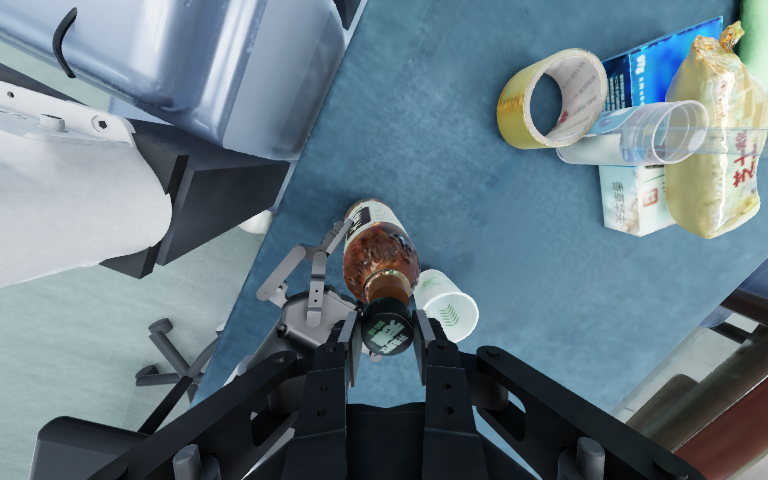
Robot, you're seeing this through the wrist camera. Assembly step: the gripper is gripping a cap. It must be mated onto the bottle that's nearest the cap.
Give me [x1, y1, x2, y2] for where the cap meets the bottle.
[320, 250, 440, 370]
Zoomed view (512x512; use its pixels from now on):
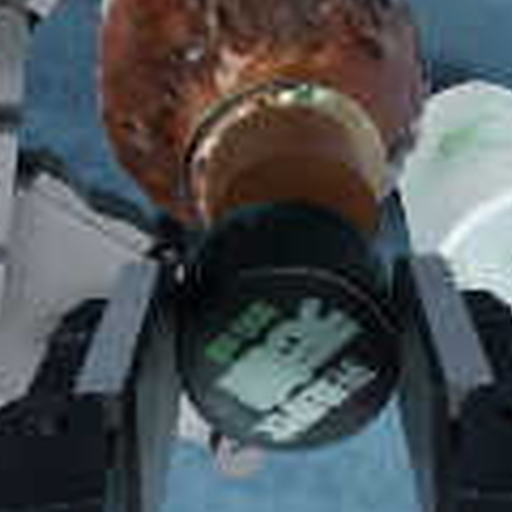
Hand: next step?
Swing the cap's tail end 4.9° right and 2.2° farther from the camera, pivoting on its leading end. Move the cap 0.0030 m right and 0.0084 m closer to the camera. Then slide it straight on.
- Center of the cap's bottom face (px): (285, 292)
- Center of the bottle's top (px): (296, 228)
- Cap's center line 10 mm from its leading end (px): (285, 335)
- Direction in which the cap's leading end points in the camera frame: [0.01, -0.29, 0.96]
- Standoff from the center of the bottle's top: 0.0030 m
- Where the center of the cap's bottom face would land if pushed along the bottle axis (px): (283, 279)
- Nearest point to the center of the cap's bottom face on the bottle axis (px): (298, 239)
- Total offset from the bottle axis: 0.0089 m
